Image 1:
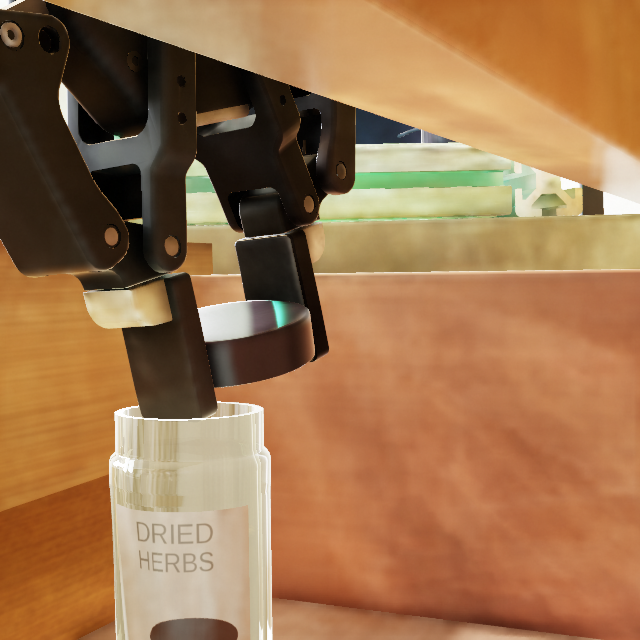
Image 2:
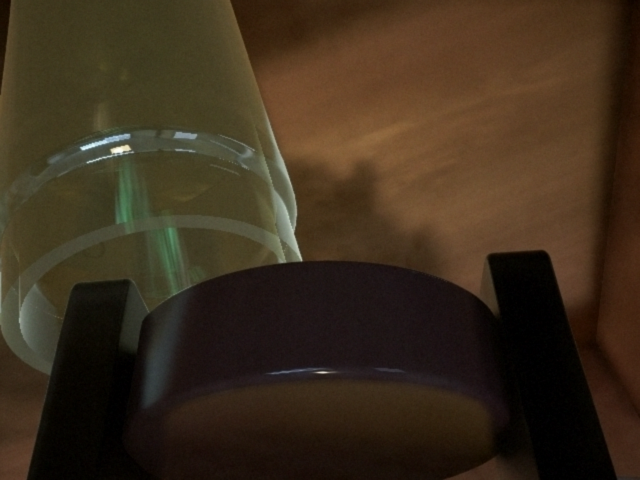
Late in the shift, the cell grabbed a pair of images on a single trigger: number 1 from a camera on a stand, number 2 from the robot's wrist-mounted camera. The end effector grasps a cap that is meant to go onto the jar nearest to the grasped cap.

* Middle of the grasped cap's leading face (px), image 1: (235, 362)
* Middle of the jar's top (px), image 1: (189, 409)
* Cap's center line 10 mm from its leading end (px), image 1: (230, 327)
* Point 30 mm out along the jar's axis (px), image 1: (185, 294)
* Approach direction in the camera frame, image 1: [0.03, 1.00, 0.04]
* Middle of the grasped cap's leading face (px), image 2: (317, 354)
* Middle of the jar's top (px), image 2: (163, 314)
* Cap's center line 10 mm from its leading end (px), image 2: (320, 434)
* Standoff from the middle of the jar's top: 10.9 mm
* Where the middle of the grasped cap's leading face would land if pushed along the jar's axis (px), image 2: (296, 282)
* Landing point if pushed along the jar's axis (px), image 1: (236, 402)

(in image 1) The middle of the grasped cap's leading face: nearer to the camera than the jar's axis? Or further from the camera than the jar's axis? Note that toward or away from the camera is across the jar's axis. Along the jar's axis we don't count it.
Further

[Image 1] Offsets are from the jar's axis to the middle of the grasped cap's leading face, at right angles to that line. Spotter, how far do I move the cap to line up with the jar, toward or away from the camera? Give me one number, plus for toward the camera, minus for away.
+12.6 mm

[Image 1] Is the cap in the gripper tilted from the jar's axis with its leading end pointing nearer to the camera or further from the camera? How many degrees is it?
11° further

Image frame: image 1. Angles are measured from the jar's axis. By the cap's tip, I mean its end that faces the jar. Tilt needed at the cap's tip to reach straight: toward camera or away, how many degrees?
Toward, 11°
